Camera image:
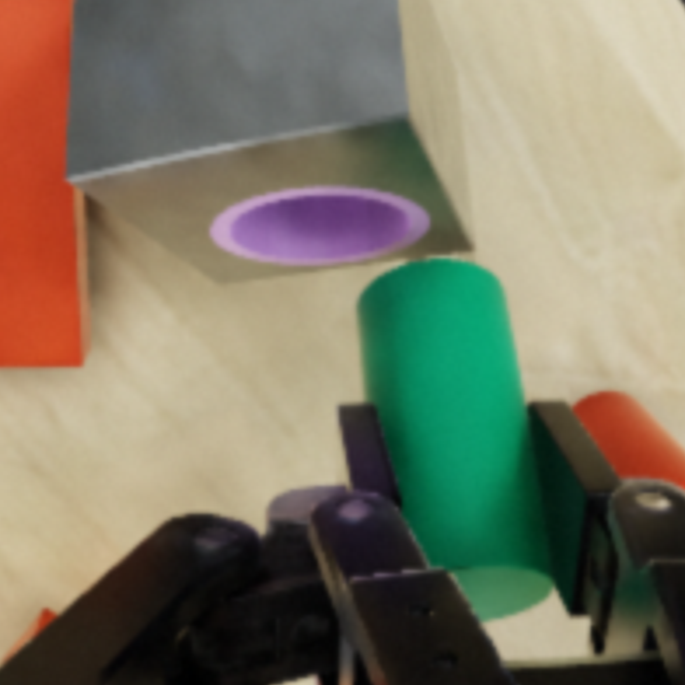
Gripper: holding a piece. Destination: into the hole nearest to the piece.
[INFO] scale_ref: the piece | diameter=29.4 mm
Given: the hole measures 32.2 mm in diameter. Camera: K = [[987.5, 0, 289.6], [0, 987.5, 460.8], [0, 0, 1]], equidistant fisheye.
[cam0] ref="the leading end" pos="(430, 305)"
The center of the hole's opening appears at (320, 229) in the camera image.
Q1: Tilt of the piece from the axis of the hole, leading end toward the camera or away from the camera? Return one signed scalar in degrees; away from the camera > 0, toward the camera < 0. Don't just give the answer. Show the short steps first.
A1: If it were straight, the piece would be seen about 74° from end-on
It's seen about 54° from end-on
Its rear end leans 74 - 54 = 20° toward the camera, so its leading end points away from the camera
Answer: 20

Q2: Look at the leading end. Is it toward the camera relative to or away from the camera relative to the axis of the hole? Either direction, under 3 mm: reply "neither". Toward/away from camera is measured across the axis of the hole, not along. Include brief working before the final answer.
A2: Leading end at (430, 305), hole at (320, 229)
Gap along the axis ≈ 9.4 mm
Pushed straight in, it lands at (427, 259)
Its miss has a component of 35.5 px away from the camera
Scale that way ≈ 1.79 px/mm
Offset = 35.5 / 1.79 = 19.8 mm
Answer: away

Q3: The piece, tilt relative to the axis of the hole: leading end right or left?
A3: left

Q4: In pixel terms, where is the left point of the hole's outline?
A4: (230, 236)

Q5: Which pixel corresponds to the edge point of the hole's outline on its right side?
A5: (411, 224)

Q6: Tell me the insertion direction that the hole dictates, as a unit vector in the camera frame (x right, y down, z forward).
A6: [-0.04, -0.99, 0.13]

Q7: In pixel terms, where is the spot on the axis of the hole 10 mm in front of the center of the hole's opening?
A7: (322, 283)

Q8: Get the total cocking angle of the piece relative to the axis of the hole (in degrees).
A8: 20
